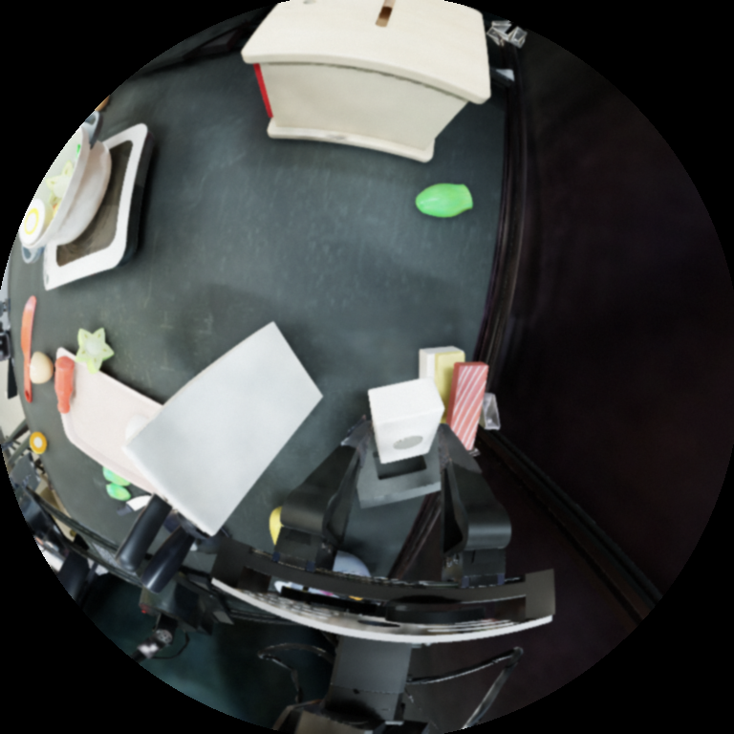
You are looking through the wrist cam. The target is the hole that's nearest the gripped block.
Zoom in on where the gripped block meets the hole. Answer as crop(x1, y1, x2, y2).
crop(350, 380, 480, 510)
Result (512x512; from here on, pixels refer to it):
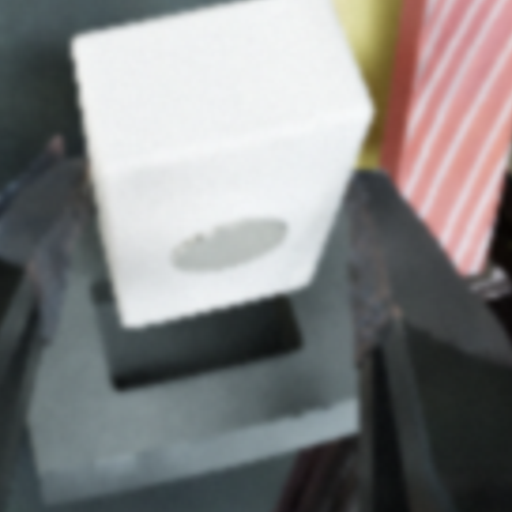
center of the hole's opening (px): x=196, y=317
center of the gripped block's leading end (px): x=204, y=257
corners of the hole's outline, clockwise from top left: x=88, y=282, x=271, y=244, x=305, y=349, x=113, y=393
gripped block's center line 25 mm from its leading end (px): x=209, y=207
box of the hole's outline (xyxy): [88, 244, 305, 393]
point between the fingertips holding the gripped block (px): x=218, y=174
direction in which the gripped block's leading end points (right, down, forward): [0.08, 0.61, 0.79]
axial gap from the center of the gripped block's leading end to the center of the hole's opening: 6.9 mm
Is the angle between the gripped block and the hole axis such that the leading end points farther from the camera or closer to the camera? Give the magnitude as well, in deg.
4 degrees farther
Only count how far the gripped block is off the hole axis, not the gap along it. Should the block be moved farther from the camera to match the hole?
No
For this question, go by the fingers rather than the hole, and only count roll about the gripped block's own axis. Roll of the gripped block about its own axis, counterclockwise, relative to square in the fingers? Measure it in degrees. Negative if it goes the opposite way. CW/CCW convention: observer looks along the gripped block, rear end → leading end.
18
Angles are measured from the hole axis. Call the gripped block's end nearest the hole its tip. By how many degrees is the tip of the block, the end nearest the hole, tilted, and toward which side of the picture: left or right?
3° to the right
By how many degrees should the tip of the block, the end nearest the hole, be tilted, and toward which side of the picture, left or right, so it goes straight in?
3° to the left
